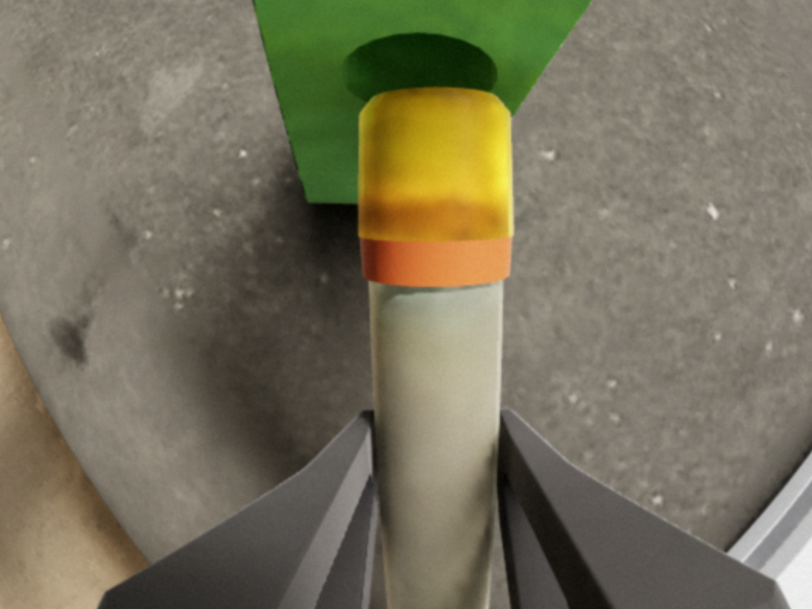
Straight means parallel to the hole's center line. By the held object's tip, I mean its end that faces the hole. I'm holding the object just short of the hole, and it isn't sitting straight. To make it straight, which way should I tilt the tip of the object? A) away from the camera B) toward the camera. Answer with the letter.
A
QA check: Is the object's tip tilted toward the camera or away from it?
The tip is tilted 18° toward the camera.
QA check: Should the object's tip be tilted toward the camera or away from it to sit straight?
The tip should be tilted 18° away from the camera.
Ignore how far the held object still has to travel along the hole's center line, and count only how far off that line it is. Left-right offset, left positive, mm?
-3 mm
